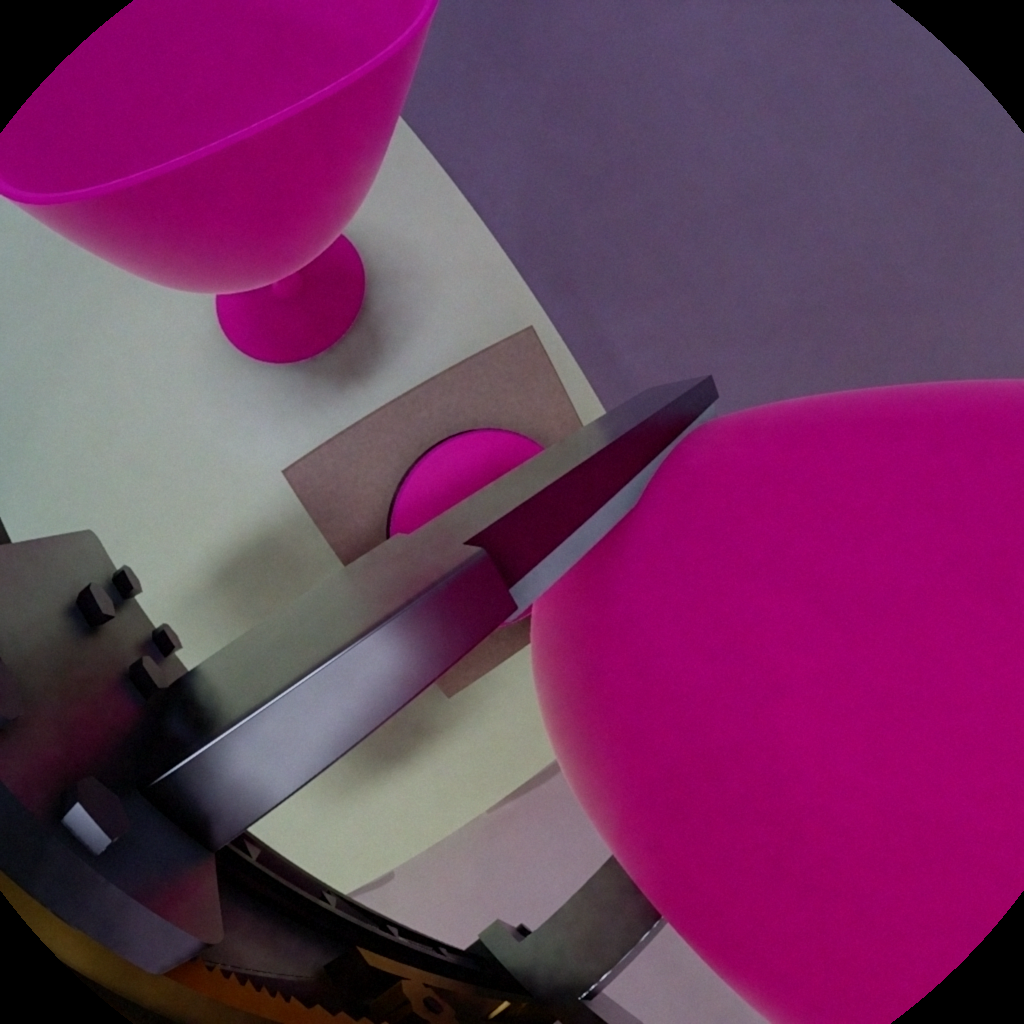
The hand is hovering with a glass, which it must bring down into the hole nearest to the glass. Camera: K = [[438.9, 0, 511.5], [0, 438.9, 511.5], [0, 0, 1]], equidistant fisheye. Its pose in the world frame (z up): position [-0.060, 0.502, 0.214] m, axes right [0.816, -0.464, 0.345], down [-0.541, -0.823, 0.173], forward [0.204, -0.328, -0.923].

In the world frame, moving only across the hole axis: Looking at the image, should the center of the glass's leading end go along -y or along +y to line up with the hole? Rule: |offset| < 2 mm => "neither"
neither
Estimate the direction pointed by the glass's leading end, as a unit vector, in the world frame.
[-0.09, 0.00, -1.00]
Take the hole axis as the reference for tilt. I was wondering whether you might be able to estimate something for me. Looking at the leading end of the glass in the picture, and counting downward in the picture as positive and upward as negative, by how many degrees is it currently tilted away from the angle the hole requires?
+2°
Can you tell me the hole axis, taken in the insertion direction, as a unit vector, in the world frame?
[0.00, 0.00, -1.00]
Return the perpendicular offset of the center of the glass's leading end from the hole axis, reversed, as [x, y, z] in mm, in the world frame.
[-0.1, 0.1, 0.0]
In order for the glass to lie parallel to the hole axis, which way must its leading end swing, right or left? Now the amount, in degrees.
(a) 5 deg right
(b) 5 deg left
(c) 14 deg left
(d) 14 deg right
a
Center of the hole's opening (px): (488, 530)
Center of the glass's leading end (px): (491, 532)
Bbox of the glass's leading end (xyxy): [390, 429, 577, 628]
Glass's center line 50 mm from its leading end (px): (560, 562)
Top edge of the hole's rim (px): (487, 428)
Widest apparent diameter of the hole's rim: 199 px
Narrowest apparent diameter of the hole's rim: 186 px
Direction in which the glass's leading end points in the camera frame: [-0.42, -0.12, 0.90]
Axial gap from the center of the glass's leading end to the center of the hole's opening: 3.4 mm
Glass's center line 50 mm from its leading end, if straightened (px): (547, 572)
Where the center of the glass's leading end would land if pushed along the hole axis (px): (488, 530)
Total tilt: 5 deg
